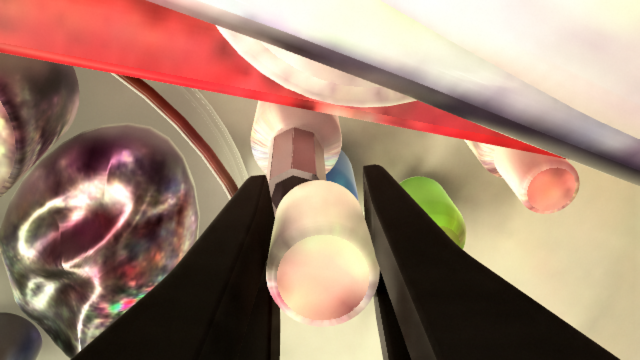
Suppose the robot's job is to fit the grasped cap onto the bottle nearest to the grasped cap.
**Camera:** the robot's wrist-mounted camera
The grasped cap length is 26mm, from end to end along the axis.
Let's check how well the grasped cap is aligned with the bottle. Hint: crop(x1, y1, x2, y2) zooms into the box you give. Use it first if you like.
crop(210, 130, 440, 360)
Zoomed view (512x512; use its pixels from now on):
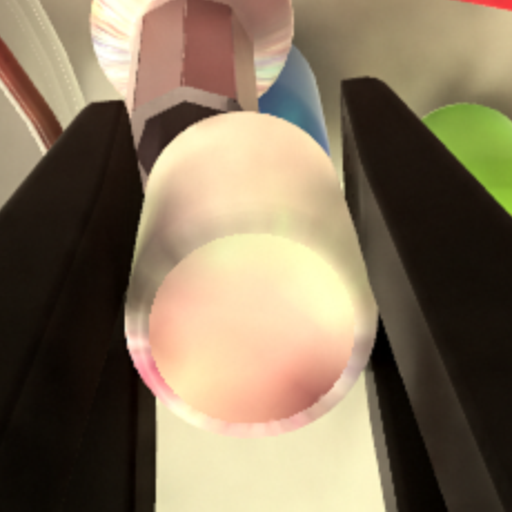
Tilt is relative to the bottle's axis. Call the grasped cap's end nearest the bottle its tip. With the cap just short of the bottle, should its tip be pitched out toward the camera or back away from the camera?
Out toward the camera
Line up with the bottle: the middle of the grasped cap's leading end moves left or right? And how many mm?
Left, 4.5 mm
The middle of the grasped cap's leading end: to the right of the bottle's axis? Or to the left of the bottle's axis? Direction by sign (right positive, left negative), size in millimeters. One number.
4.5
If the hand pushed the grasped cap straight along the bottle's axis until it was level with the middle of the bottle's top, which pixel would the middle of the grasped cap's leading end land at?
(240, 170)
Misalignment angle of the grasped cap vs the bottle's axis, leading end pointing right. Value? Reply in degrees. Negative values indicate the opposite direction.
0
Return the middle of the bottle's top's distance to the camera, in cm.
11.0 cm
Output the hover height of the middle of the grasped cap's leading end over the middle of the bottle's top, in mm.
5.8 mm
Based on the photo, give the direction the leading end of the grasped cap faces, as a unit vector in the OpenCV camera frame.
[-0.02, -0.25, 0.97]
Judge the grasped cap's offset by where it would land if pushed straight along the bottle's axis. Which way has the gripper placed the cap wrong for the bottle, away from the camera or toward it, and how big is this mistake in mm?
Away from the camera, 2.1 mm.
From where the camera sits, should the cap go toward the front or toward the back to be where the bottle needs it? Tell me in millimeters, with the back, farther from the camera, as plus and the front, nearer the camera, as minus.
-2.1 mm
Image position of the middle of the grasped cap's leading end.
(242, 202)
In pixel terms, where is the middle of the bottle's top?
(190, 150)
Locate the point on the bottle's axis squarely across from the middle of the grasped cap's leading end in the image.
(189, 182)
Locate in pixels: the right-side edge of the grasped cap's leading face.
(341, 200)
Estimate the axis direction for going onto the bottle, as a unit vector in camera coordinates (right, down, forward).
[-0.03, -0.44, 0.90]
